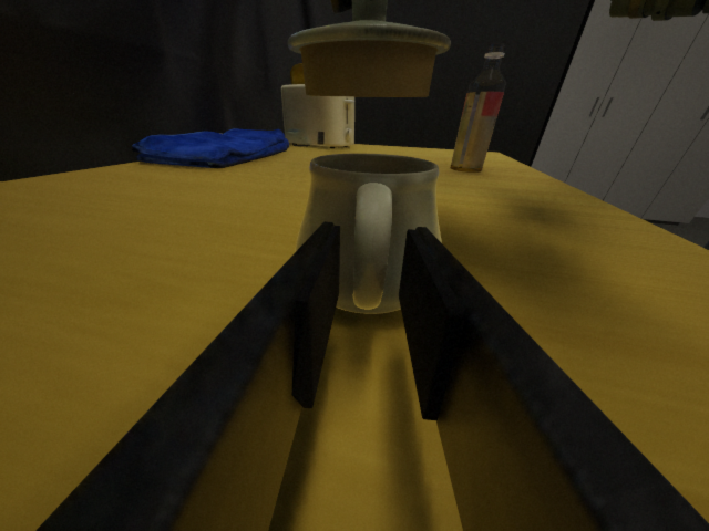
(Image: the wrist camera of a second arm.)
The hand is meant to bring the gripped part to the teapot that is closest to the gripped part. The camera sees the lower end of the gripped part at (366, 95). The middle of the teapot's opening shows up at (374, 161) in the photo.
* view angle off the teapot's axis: 82 deg
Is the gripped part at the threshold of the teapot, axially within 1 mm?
no
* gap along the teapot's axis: 27 mm
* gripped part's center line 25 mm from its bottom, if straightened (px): (370, 16)
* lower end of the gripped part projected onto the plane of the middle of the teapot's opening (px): (363, 161)
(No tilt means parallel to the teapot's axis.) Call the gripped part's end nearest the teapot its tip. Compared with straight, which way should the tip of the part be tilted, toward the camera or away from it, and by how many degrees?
Toward the camera, 4°
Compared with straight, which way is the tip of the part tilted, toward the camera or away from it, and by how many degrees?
Away from the camera, 4°
